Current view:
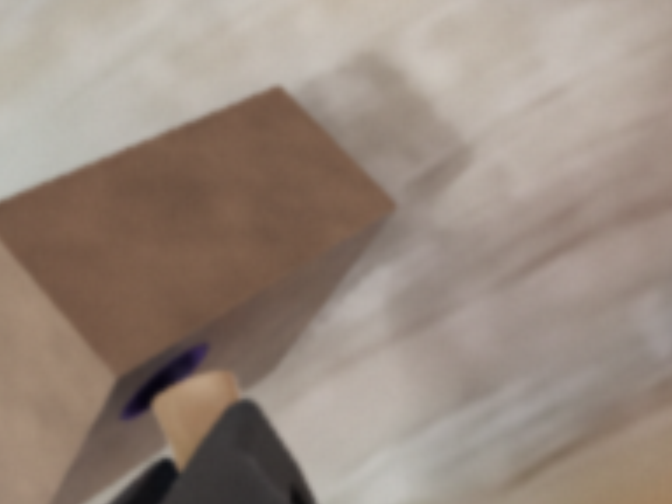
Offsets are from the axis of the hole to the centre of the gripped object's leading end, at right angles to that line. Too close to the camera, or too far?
Too close.

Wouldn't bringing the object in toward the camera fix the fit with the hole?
No

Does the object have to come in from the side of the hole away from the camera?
No

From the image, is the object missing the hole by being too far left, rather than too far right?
No

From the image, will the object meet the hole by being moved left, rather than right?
Yes

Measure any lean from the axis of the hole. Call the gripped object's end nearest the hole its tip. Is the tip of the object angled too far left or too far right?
Too far right

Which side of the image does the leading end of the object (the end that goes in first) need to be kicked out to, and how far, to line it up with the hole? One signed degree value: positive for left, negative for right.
20°

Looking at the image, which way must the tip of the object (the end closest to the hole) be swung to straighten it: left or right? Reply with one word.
left
